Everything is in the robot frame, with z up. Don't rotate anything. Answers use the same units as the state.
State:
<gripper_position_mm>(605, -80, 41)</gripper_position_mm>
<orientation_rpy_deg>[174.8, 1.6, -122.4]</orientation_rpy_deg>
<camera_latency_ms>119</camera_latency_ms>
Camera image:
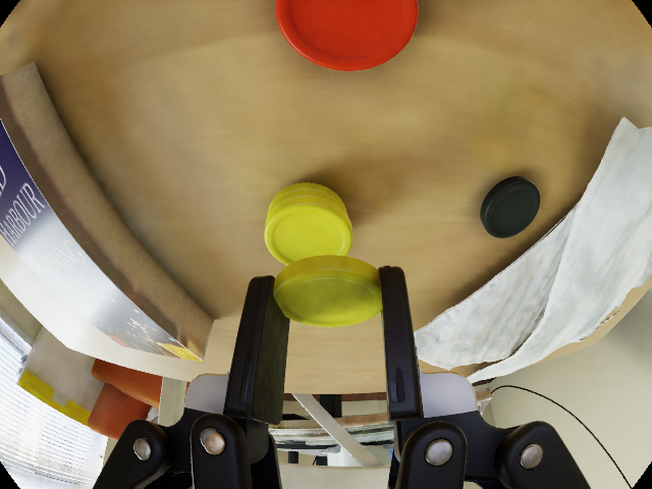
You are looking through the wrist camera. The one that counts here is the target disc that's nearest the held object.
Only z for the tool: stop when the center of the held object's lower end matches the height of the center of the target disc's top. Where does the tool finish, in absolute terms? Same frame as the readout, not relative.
(605, -80, 18)
